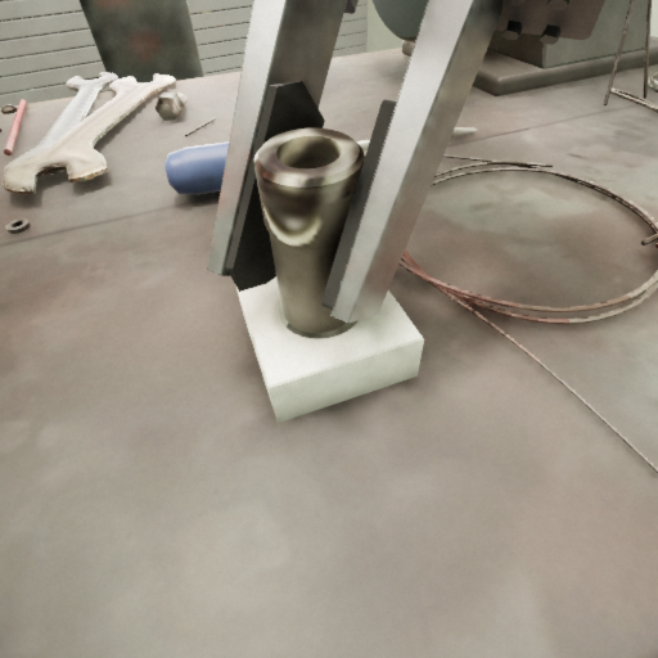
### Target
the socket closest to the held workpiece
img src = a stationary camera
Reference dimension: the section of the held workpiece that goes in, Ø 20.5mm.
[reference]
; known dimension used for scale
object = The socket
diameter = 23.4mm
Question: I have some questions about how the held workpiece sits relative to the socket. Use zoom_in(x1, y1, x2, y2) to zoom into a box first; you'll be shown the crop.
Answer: zoom_in(150, 100, 470, 420)
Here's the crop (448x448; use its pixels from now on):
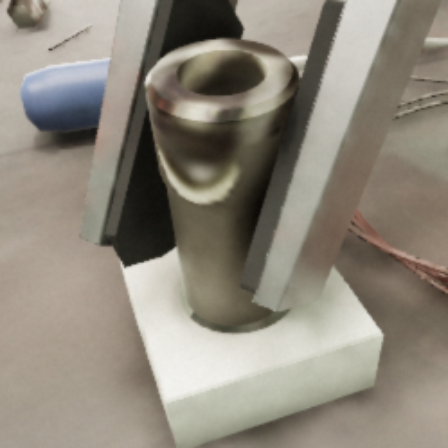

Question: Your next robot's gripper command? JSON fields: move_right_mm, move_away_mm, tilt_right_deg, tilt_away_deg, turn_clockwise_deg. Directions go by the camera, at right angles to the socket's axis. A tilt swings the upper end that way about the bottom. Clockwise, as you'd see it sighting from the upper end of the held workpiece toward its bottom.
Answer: {"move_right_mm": 0.5, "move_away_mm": -0.1, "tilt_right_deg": 0, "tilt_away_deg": 4, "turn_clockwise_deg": 0}
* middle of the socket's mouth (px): (238, 290)
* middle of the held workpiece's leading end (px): (235, 285)
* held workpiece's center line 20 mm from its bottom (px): (229, 207)
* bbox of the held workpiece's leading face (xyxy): [184, 250, 286, 325]
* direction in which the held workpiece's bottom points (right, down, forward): [0.03, 0.63, 0.78]
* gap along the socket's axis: 1.3 mm
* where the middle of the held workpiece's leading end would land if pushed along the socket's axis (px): (235, 290)
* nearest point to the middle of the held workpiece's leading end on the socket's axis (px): (237, 286)
